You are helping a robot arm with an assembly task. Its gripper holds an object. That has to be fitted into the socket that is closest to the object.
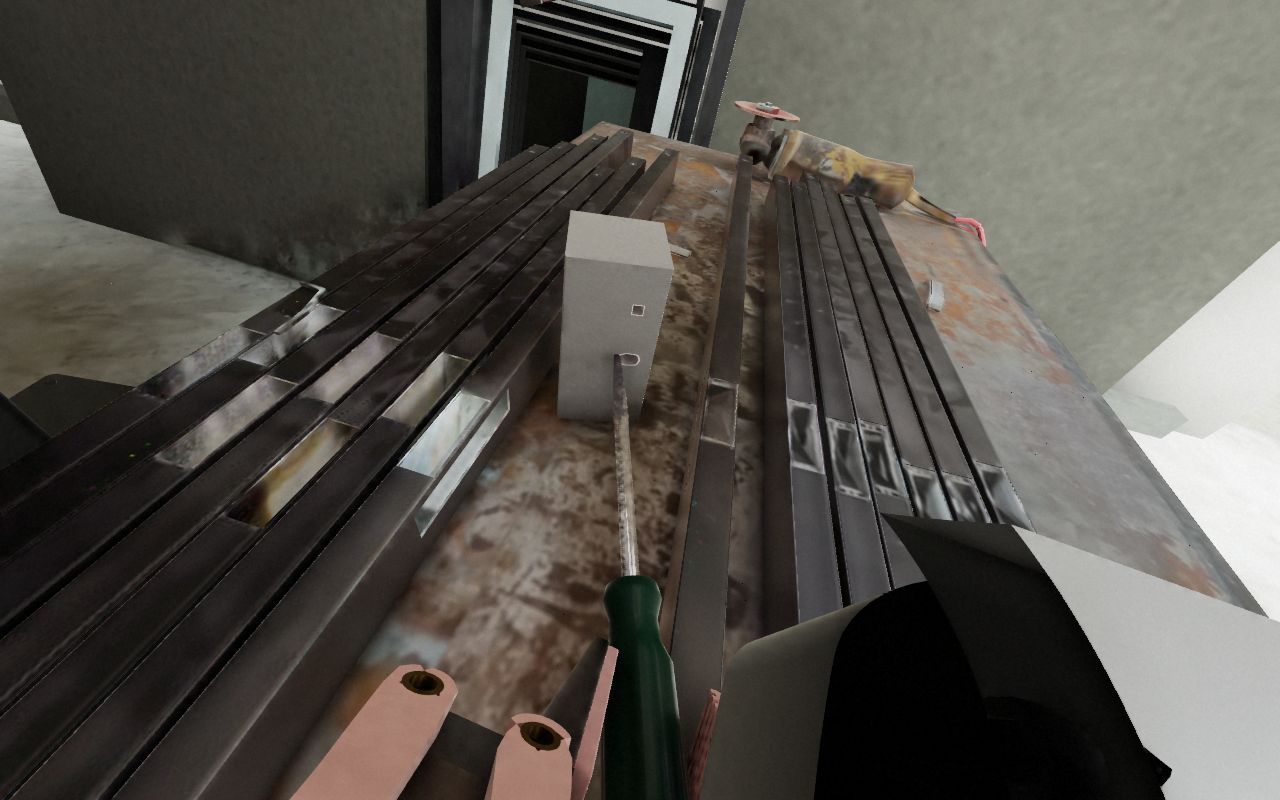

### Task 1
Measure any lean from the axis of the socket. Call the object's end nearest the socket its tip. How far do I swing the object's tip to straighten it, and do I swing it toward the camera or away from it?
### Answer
2.1°, toward the camera
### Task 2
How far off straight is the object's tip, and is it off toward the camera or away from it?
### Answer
2.1°, away from the camera
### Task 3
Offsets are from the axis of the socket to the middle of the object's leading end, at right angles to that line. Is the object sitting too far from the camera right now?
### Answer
No
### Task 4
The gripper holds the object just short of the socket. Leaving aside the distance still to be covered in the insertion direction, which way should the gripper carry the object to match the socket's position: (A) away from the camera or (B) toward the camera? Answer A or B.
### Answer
A
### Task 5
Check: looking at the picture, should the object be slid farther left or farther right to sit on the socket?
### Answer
Farther right
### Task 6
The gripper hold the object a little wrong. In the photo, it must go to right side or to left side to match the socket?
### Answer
Right side
